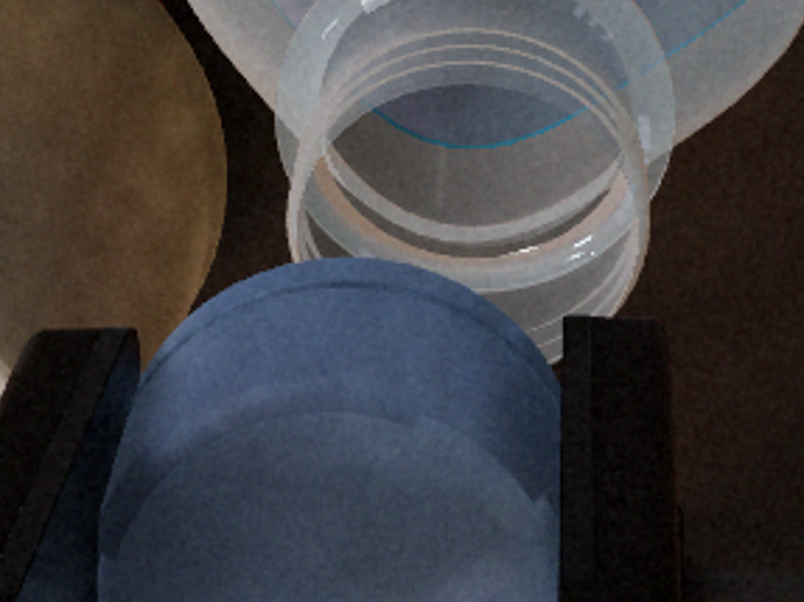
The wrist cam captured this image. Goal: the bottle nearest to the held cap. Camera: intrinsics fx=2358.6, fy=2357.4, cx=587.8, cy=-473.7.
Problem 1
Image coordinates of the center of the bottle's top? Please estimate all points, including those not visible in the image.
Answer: (468, 231)
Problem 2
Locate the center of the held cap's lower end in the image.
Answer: (351, 464)
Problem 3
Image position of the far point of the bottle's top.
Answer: (452, 387)
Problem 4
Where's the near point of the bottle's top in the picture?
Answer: (484, 69)
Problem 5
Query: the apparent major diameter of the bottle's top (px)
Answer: 363
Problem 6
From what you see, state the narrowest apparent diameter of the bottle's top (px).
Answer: 313
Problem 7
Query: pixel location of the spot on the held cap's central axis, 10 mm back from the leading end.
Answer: (337, 555)
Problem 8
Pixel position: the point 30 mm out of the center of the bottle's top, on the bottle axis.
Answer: (450, 509)
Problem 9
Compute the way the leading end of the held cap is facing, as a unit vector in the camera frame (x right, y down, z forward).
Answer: [-0.02, -0.19, 0.98]
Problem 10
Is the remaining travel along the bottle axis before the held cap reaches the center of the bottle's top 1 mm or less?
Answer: No
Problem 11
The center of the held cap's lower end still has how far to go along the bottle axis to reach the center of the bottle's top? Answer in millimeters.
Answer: 17.4 mm
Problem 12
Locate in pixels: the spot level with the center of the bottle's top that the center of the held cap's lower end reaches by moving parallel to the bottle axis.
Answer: (370, 309)
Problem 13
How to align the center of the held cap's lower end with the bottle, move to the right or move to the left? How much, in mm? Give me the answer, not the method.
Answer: 6.7 mm right
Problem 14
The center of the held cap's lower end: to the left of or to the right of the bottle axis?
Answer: Left
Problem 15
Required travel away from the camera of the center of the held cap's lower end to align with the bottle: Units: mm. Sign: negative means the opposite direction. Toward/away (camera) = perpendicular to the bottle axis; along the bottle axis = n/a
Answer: -7.3
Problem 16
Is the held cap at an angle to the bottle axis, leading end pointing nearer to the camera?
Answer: No
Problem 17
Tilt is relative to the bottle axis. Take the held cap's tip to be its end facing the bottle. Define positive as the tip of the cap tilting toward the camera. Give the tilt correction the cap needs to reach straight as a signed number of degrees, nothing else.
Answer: 6
